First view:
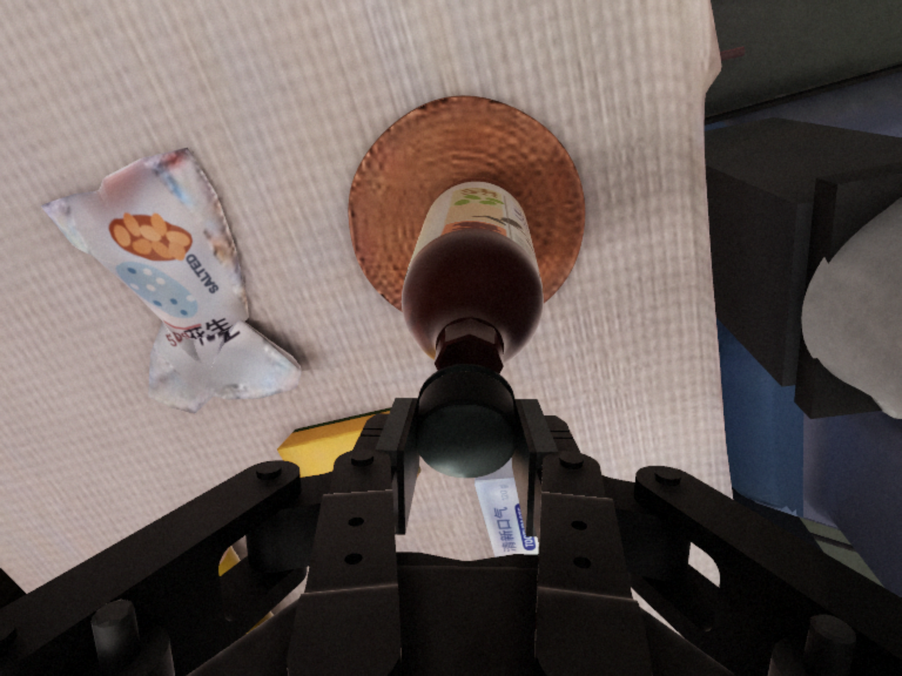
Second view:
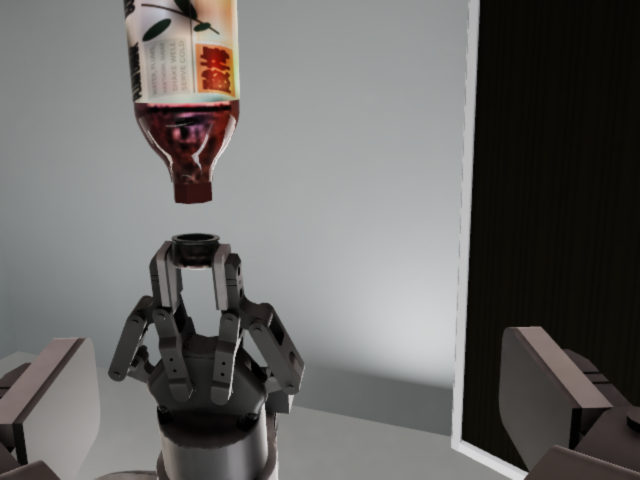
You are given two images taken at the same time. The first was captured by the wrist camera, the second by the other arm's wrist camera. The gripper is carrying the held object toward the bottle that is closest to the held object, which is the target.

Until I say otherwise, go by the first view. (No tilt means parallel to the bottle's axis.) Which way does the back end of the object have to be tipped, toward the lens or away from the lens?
Toward the lens
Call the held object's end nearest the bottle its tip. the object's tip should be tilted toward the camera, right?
no
